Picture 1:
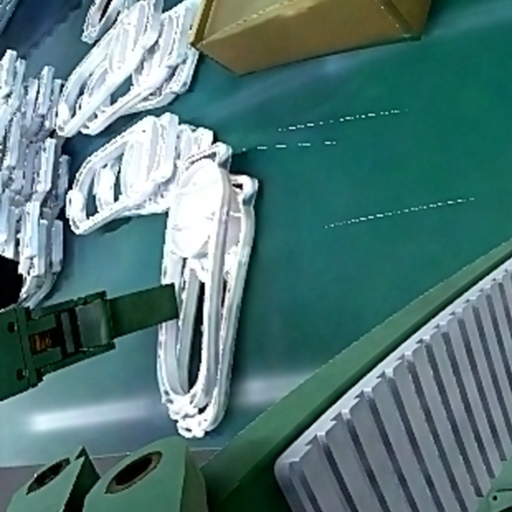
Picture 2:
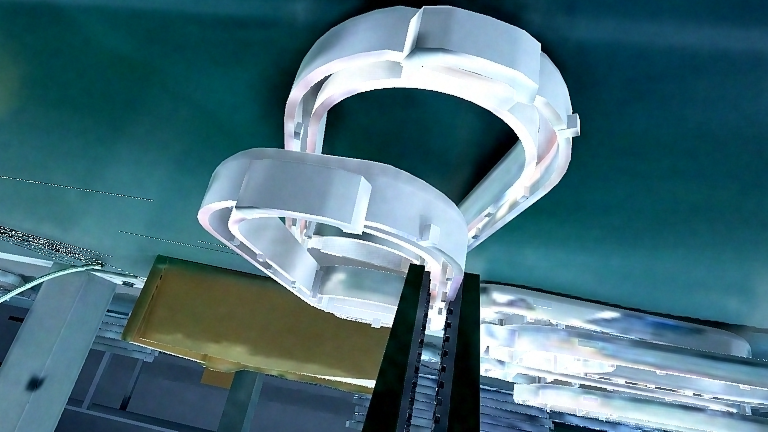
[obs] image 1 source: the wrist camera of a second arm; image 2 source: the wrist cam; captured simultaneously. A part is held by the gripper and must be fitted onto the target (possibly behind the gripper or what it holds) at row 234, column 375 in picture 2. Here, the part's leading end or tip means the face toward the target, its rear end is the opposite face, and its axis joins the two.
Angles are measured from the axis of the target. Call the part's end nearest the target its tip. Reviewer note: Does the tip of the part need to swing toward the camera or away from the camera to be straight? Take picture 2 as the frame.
The tip needs to swing 4° away from the camera.

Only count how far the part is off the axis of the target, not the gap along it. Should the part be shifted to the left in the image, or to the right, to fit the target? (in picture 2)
It should be shifted to the right.

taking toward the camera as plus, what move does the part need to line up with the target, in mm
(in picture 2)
+11.2 mm

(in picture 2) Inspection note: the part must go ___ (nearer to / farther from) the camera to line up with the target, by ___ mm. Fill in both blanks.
Nearer to, 11.2 mm

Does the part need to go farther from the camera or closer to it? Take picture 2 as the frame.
Closer to the camera, by 11.2 mm.
